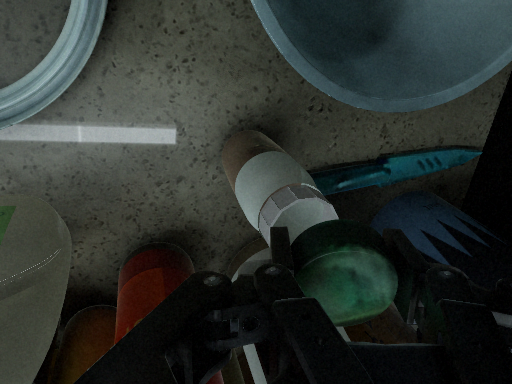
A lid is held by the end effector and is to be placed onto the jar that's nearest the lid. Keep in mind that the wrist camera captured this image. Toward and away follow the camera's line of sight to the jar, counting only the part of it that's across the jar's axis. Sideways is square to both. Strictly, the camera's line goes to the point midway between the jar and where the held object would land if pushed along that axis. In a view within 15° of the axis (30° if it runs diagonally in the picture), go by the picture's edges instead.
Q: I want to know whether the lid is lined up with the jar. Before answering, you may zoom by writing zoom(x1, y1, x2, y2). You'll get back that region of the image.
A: zoom(190, 120, 410, 340)
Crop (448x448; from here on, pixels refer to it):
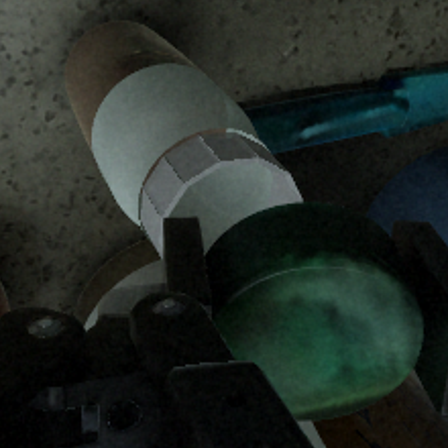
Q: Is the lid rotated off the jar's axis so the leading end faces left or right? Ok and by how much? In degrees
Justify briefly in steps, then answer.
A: Leading end at [298, 285]
10 mm back along its center line: [306, 320]
If it were straight, that would be at [321, 315]
The difference has a component of 15.7 px left
At about 5.26 px/mm, that's 15.7 / 5.26 = 3.0 mm
Its back end leans asin(3.0 / 10) = 17° that way, so its leading end points right
Final answer: Right, 17 degrees
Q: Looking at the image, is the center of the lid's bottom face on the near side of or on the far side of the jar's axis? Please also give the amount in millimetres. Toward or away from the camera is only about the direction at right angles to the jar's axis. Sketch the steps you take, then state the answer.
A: Leading end at [298, 285], jar at [231, 227]
Gap along the axis ≈ 27.6 mm
Pushed straight on, it lands at [244, 216]
Its miss has a component of 1.8 px to the near side
Scale that way ≈ 3.4 px/mm
Offset = 1.8 / 3.4 = 0.5 mm
Final answer: Near side, 0.5 mm
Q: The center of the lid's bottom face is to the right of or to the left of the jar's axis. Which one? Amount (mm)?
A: Right, 3.8 mm
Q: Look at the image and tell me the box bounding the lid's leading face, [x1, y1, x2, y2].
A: [196, 200, 402, 359]
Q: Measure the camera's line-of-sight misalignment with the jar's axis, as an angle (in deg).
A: 39 degrees
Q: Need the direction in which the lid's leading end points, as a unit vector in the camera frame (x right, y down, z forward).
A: [0.02, -0.52, 0.85]
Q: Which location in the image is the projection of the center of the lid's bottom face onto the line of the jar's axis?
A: [284, 297]
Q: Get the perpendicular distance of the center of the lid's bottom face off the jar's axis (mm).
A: 3.8 mm
